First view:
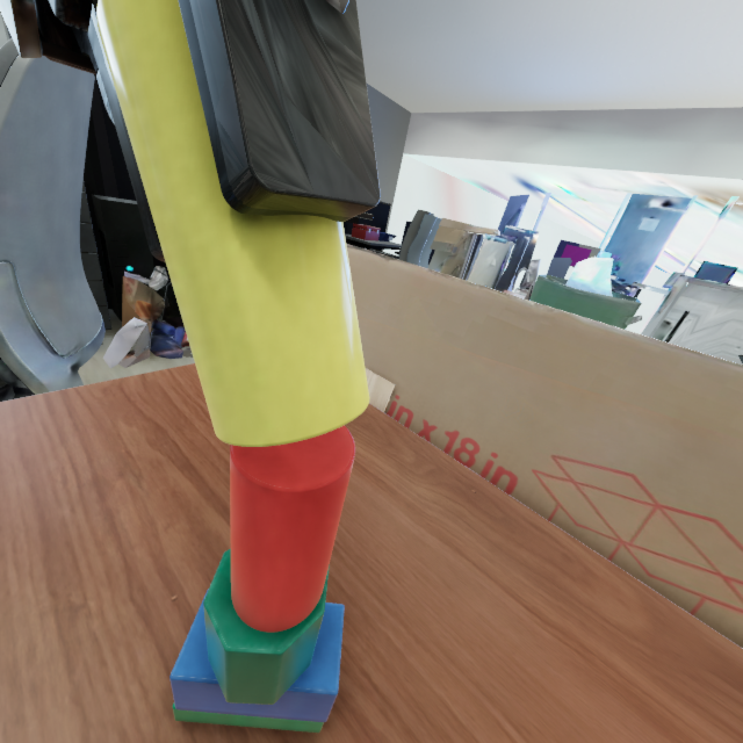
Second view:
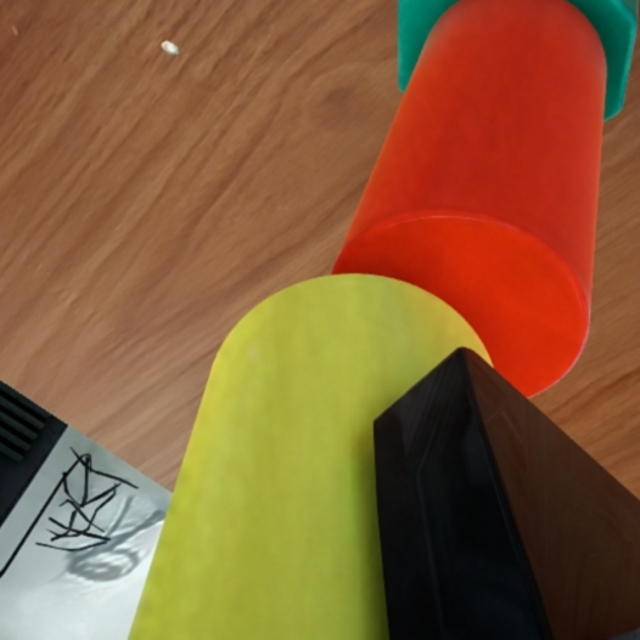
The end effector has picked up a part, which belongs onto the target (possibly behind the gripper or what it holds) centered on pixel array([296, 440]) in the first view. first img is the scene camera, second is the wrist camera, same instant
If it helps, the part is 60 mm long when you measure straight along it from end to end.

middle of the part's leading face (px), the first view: [296, 412]
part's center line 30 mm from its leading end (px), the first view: [265, 255]
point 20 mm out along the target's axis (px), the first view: [304, 368]
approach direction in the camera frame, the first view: [-0.20, 0.87, 0.45]
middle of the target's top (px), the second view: [453, 320]
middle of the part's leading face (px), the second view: [353, 405]
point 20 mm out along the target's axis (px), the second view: [422, 457]
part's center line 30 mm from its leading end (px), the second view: [357, 609]
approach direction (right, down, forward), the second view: [0.21, -0.64, 0.74]
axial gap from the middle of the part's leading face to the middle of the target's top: 14.4 mm
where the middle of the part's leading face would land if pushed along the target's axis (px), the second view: [382, 313]
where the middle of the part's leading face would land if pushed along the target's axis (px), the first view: [291, 464]
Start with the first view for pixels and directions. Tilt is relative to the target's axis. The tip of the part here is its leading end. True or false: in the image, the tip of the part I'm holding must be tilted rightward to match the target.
False
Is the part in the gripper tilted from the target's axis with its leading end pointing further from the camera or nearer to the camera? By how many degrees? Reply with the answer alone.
nearer, 17°
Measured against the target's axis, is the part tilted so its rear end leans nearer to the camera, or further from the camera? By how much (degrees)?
further, 17°
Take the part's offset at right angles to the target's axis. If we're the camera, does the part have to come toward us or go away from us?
away from us
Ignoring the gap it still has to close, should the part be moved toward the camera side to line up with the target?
No
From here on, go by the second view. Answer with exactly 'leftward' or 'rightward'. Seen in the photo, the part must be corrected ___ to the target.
rightward
